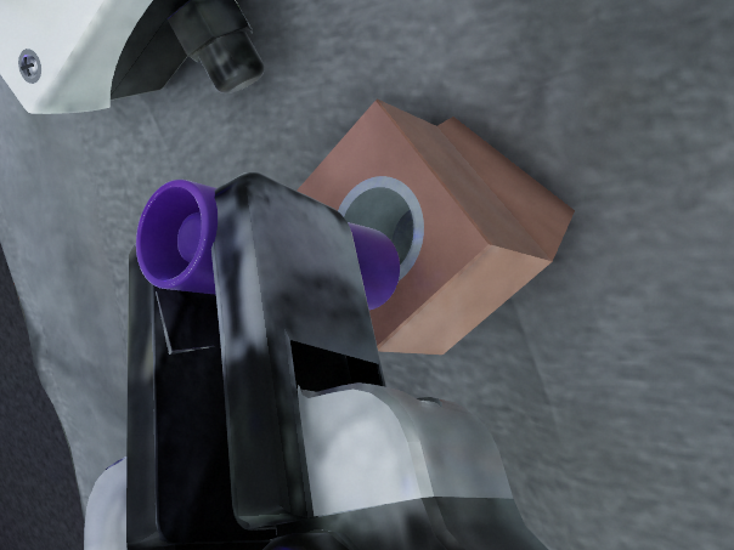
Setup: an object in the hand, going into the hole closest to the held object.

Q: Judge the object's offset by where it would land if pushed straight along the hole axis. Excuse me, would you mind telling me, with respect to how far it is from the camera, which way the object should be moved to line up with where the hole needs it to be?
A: Farther from the camera
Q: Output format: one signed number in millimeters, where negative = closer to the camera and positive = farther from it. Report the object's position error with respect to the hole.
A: -7.6
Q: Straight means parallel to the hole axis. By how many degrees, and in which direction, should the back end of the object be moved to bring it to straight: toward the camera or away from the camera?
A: 5°, away from the camera
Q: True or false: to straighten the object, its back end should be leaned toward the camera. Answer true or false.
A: false
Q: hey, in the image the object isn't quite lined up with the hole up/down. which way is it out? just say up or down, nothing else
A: down
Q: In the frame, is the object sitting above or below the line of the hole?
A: Below
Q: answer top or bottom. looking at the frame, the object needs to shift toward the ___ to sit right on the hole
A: top
